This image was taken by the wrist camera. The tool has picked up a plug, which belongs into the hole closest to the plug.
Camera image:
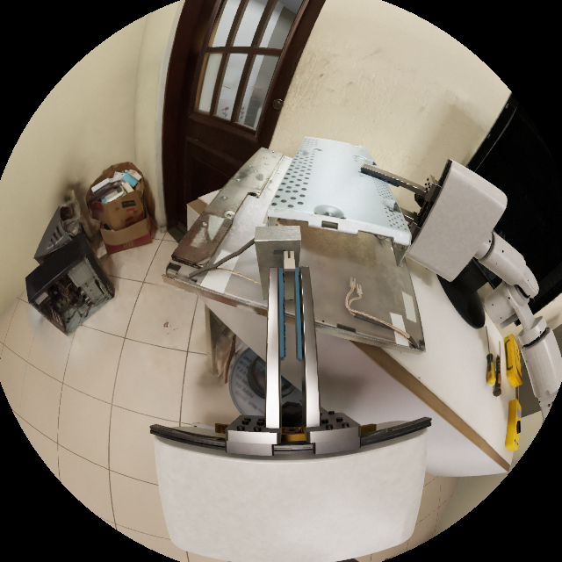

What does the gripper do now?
Swing the plug's tail end 6 deg toward the camera, pivoting on its leading end. Move the plug 5.9 mm left. Then guide it straight in.

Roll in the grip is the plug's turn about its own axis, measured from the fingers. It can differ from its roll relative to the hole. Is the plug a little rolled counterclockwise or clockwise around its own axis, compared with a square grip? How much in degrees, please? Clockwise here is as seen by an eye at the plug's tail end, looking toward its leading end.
Unclear from this view: probably between 13 deg clockwise and 20 deg counterclockwise. I'd look again from closer, or from another side.
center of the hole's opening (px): (279, 252)
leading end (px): (288, 252)
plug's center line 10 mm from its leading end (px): (289, 265)
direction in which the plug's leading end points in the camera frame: [-0.02, -0.87, 0.49]
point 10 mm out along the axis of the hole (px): (279, 264)

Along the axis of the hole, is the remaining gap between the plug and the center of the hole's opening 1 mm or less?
yes
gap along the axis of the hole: 0.7 mm
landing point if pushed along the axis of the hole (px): (288, 251)
